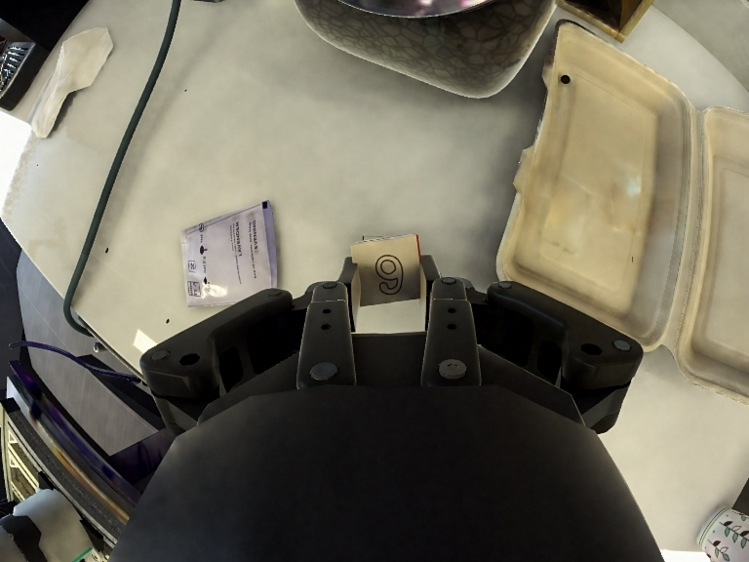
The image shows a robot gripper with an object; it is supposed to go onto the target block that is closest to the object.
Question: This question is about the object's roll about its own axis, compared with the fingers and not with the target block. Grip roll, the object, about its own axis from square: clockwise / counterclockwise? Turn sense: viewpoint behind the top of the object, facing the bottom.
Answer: Counterclockwise
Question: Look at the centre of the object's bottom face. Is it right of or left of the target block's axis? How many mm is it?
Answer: 0.1 mm right
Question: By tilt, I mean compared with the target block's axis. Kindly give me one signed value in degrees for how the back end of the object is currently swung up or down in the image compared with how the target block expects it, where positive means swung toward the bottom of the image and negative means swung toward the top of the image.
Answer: +11°
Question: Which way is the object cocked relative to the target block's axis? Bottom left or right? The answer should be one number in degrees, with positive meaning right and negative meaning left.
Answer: -2
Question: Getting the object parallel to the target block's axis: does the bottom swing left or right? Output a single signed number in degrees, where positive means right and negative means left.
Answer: +2
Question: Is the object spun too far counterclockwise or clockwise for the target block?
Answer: Counterclockwise
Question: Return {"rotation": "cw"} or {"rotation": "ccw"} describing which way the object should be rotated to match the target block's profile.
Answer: {"rotation": "cw"}
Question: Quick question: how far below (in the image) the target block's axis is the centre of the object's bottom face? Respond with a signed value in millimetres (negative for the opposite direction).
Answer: +1.8
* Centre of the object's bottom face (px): (388, 264)
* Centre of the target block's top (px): (389, 262)
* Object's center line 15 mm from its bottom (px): (388, 267)
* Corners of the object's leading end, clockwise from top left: (356, 241), (413, 233), (420, 286), (364, 294)
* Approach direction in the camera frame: [0.07, 0.04, 1.00]
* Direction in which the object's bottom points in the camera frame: [0.04, -0.15, 0.99]
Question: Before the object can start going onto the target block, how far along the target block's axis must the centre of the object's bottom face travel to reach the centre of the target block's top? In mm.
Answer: Hard to tell when looking along the axis: roughly 0 to 18 mm. A look from the side would help.
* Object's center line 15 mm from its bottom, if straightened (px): (387, 261)
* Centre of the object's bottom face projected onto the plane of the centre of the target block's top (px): (389, 265)
